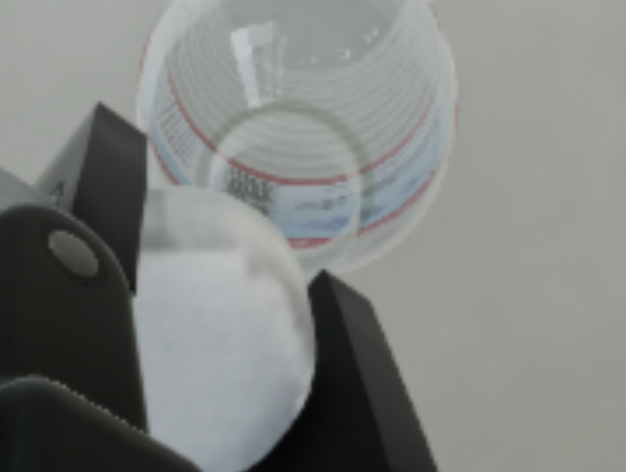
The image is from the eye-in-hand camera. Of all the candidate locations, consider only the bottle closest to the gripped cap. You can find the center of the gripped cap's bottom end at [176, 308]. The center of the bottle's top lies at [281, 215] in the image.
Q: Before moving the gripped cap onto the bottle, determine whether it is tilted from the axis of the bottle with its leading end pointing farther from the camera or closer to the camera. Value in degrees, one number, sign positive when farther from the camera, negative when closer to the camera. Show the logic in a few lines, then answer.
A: Leading end at [176, 308]
10 mm back along its center line: [176, 360]
If it were straight, that would be at [160, 360]
The difference has a component of 3.2 px closer to the camera
At about 9.3 px/mm, that's 3.2 / 9.3 = 0.3 mm
Its rear end leans asin(0.3 / 10) = 2° that way, so its leading end points farther from the camera
Answer: 2
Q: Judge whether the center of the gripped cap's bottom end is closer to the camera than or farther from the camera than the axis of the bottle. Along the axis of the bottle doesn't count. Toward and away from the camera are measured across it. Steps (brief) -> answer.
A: Leading end at [176, 308], bottle at [281, 215]
Gap along the axis ≈ 37.1 mm
Pushed straight on, it lands at [216, 177]
Its miss has a component of 22.7 px closer to the camera
Scale that way ≈ 6.55 px/mm
Offset = 22.7 / 6.55 = 3.5 mm
Answer: closer
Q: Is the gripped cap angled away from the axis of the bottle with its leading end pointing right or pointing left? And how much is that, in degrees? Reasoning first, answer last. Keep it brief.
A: Leading end at [176, 308]
10 mm back along its center line: [176, 360]
If it were straight, that would be at [160, 360]
The difference has a component of 15.8 px right
At about 10.12 px/mm, that's 15.8 / 10.12 = 1.6 mm
Its rear end leans asin(1.6 / 10) = 9° that way, so its leading end points left
Answer: 9° left
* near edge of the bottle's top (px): [297, 142]
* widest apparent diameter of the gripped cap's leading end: 263 px
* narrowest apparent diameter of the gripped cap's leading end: 243 px
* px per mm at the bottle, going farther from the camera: 6.5
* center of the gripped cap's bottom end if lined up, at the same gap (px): [262, 359]
